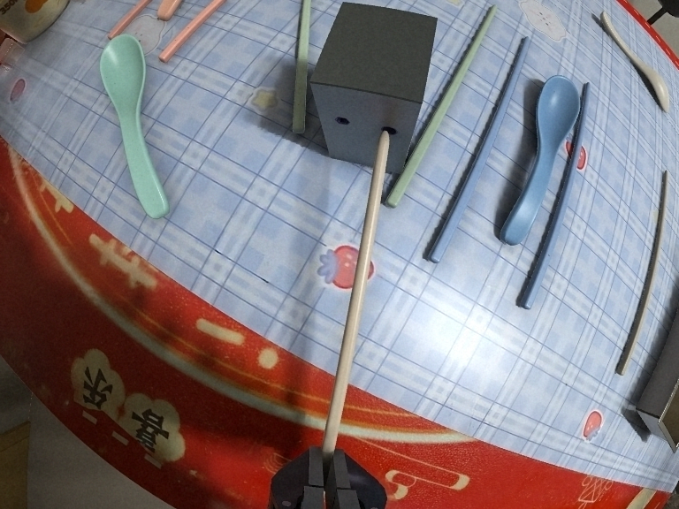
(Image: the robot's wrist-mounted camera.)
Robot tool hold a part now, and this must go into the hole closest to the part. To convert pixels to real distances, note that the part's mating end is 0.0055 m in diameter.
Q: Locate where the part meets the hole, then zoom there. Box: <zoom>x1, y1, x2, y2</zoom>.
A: <zoom>330, 90, 430, 190</zoom>
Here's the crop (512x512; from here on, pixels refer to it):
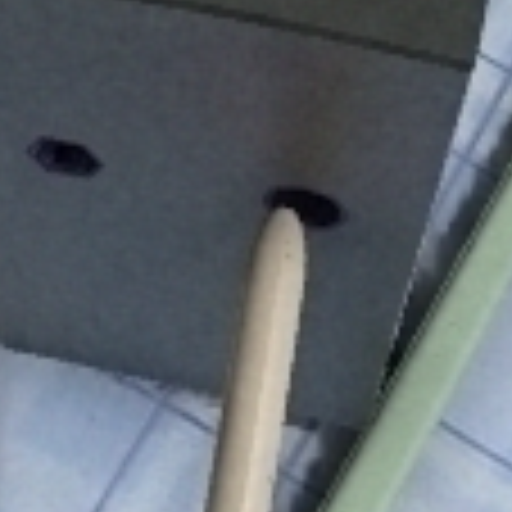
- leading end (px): (285,207)
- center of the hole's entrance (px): (305,208)
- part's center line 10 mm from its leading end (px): (268,312)
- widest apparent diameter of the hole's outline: 73 px
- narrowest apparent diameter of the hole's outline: 34 px
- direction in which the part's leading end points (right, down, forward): [0.17, -0.98, -0.04]
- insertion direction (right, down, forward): [0.26, -0.96, 0.08]
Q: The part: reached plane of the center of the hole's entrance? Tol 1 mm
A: yes
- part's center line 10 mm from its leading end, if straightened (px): (260,305)
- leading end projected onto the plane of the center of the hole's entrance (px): (285,205)
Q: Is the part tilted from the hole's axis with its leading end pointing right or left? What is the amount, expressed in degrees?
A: 5° left
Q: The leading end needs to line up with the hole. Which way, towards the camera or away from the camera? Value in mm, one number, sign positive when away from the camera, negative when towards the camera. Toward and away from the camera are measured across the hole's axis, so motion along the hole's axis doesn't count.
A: 0
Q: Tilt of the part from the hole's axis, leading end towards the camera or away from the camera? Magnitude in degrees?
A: 7° towards
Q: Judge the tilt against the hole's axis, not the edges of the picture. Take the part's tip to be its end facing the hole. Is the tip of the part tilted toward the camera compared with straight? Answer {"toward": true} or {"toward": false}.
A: {"toward": true}
